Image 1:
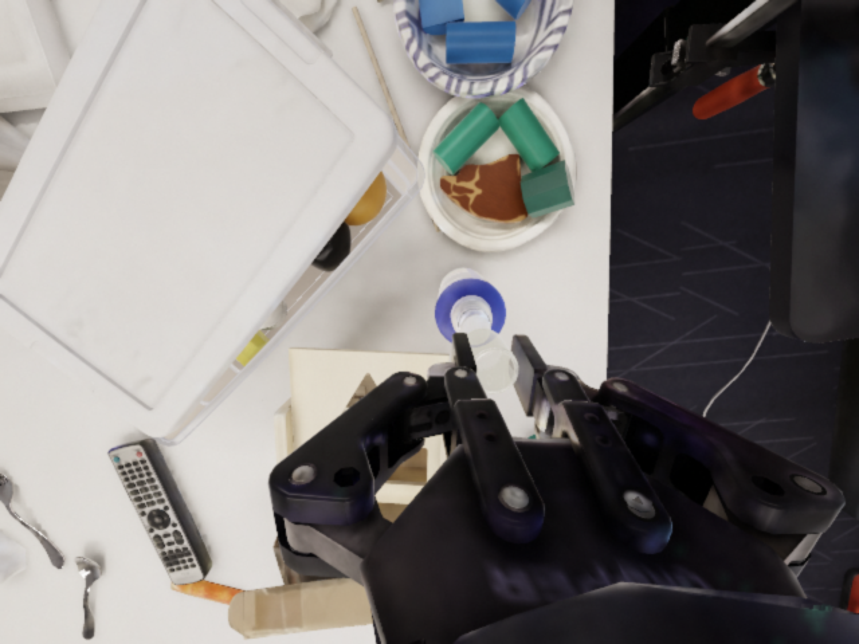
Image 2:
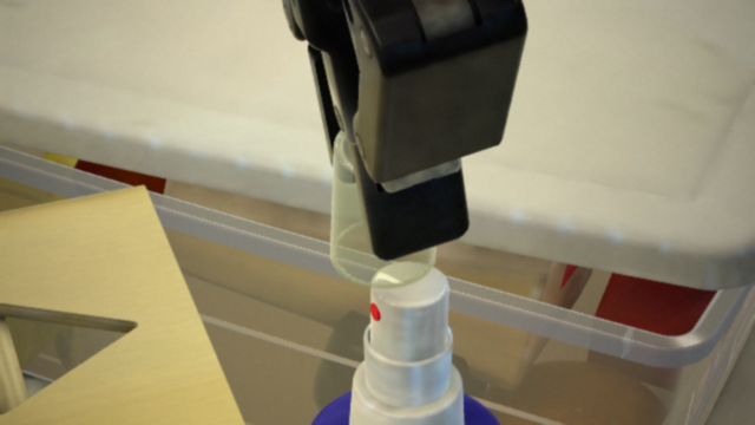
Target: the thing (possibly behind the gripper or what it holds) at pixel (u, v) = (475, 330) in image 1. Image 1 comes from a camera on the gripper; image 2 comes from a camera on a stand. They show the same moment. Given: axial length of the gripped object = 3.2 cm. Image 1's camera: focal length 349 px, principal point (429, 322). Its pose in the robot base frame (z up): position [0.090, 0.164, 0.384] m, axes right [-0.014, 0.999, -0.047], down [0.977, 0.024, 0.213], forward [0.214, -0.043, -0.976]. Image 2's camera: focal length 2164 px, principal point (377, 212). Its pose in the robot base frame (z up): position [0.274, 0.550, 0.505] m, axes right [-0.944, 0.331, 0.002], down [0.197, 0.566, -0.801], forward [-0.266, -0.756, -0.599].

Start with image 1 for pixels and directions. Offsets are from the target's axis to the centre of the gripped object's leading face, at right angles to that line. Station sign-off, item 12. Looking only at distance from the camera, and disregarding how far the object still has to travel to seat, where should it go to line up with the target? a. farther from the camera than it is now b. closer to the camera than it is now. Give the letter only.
b
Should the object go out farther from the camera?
No
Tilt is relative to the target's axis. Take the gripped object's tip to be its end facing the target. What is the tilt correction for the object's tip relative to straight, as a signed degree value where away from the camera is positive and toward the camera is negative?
+1.7°
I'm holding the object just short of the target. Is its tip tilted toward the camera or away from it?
Toward the camera.
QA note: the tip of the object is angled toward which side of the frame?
Left
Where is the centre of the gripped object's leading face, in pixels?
(482, 349)
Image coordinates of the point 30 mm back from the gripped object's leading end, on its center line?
(493, 369)
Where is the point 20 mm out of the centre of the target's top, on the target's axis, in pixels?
(478, 339)
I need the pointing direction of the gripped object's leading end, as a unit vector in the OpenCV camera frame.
[-0.02, -0.22, 0.97]
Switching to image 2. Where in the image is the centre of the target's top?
(410, 282)
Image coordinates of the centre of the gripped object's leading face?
(383, 254)
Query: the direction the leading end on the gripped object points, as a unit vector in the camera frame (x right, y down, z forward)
[-0.02, 0.76, 0.65]
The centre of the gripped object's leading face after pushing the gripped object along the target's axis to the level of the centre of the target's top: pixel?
(382, 297)
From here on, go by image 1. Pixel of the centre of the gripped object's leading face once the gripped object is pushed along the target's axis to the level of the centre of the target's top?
(479, 343)
